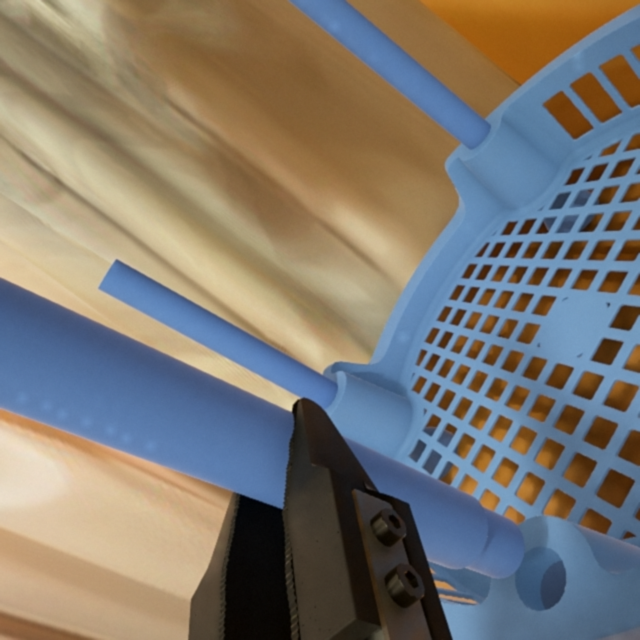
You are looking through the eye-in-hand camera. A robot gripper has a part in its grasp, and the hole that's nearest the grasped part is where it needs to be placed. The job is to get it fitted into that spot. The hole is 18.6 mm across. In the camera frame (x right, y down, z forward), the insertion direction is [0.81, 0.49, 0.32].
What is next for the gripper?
Swing the part's tail end 3° toward the top of the picture and 8° to the far side, pivoting on its leading end. Shift the part 3.0 mm toward the bottom of the picture and 2.3 mm to the near side. Then guide it straight in.
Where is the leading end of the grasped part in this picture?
(500, 547)
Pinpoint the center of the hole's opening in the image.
(539, 577)
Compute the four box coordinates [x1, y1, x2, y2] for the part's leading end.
[476, 517, 526, 579]
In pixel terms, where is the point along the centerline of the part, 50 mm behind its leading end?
(383, 499)
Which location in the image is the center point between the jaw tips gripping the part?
(282, 428)
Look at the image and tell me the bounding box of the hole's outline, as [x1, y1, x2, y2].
[515, 546, 566, 610]
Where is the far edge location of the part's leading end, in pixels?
(478, 536)
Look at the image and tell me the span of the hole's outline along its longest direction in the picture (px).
64 px
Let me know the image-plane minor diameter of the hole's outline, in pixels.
51 px
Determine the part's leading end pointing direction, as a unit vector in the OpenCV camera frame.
[0.77, 0.45, 0.45]
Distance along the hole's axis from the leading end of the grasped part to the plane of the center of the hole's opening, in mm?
16.4 mm
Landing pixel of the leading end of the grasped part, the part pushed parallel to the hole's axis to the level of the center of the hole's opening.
(537, 565)
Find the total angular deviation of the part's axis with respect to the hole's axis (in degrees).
8°
